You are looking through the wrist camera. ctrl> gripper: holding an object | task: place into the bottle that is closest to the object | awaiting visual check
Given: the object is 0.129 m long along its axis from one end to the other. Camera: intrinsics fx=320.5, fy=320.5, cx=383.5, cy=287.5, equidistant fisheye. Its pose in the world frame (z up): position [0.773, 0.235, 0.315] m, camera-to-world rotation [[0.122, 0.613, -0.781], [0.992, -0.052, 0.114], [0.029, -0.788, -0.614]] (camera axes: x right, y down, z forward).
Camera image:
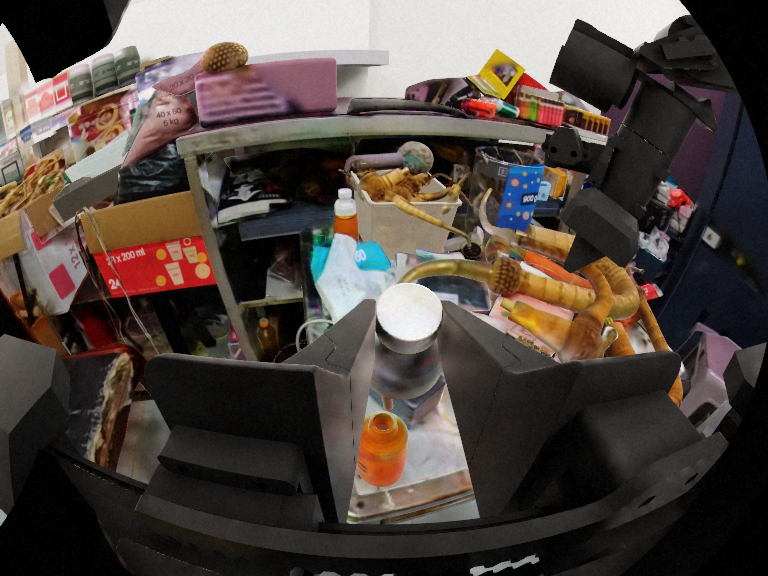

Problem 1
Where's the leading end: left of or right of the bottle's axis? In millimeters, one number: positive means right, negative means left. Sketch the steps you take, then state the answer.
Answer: Leading end at (388, 406), bottle at (383, 421)
Gap along the axis ≈ 24.0 mm
Pushed straight in, it lands at (387, 422)
Its miss has a component of 3.9 px right
Scale that way ≈ 1.35 px/mm
Offset = 3.9 / 1.35 = 2.9 mm
Final answer: 2.9

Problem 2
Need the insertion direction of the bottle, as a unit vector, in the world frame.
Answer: [0.00, 0.00, -1.00]

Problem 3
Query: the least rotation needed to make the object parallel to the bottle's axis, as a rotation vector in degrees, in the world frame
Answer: [-2, -17, 0]

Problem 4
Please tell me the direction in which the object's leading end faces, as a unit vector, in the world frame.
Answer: [-0.29, 0.03, -0.96]

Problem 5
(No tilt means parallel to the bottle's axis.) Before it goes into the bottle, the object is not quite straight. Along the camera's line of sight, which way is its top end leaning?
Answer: Toward the camera

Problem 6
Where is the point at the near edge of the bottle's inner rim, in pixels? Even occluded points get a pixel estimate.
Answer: (382, 430)

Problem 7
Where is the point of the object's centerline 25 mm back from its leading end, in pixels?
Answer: (390, 396)

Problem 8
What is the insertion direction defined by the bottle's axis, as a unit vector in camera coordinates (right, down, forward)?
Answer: [-0.03, 0.79, 0.61]

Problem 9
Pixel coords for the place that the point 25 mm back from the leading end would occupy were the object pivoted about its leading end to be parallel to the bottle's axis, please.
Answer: (389, 385)
